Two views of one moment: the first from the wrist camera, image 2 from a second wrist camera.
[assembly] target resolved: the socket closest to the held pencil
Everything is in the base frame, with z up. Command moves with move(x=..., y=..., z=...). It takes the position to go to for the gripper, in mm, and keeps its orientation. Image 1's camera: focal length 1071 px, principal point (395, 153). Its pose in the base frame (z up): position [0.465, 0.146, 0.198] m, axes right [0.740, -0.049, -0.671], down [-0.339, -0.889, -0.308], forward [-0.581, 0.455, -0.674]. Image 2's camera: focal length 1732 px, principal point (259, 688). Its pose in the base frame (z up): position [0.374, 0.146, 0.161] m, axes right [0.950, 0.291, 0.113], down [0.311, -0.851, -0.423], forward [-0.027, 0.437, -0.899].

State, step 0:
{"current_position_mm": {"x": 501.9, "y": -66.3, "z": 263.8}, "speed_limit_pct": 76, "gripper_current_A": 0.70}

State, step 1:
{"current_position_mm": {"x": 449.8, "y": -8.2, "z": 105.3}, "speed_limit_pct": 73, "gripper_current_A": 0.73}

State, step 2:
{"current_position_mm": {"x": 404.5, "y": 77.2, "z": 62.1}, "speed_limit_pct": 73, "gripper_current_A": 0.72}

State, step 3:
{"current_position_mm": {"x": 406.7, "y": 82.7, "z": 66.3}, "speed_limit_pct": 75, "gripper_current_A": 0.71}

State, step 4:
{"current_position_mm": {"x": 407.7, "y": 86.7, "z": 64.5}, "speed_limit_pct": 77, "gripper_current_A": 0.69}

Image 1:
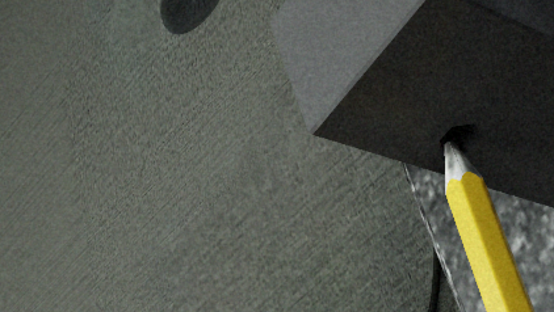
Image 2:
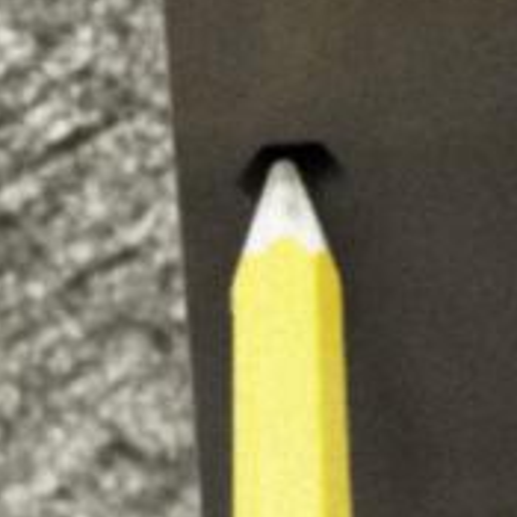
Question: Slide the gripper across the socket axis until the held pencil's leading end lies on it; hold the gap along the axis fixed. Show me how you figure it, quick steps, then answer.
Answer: Now at {"x": 407.7, "y": 86.7, "z": 64.5}
Move by {"x": 1.0, "y": 0.4, "z": -2.7}
x: 407.7 + 1.0 = 408.7
y: 86.7 + 0.4 = 87.1
z: 64.5 - 2.7 = 61.8
Answer: move(x=408.7, y=87.1, z=61.8)
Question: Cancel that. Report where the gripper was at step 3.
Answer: {"x": 406.7, "y": 82.7, "z": 66.3}
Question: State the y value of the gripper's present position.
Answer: 86.7
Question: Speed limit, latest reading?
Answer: 77%
